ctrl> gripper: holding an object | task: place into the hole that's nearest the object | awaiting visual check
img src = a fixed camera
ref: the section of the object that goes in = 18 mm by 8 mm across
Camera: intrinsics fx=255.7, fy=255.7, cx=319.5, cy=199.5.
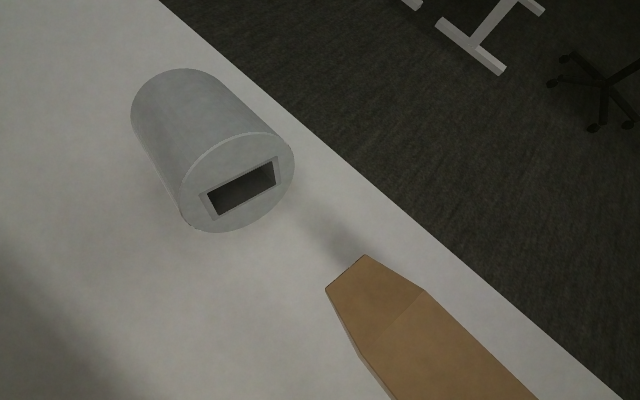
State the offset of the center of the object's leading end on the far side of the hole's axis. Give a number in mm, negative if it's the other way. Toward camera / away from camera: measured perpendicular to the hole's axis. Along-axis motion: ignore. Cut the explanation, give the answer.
-4
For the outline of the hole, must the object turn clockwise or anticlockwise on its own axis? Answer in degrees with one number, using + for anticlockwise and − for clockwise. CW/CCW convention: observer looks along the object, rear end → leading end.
-5
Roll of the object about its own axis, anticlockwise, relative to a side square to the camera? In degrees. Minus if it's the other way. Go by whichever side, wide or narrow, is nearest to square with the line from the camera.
-14
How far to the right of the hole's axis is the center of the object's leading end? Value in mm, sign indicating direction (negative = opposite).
6
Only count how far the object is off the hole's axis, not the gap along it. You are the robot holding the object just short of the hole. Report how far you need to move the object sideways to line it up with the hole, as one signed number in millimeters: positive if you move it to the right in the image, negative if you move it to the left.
-6 mm
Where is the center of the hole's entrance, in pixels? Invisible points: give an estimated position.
(245, 188)
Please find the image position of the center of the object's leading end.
(345, 271)
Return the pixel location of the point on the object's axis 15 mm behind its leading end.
(395, 327)
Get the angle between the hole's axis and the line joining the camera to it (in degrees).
50
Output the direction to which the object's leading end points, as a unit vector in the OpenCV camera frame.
[-0.63, -0.63, 0.45]
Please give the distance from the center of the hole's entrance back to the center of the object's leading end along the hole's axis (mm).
41
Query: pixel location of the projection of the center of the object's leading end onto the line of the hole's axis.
(328, 291)
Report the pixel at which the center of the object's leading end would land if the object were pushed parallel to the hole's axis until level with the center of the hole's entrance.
(255, 170)
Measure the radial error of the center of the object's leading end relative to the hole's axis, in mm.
7
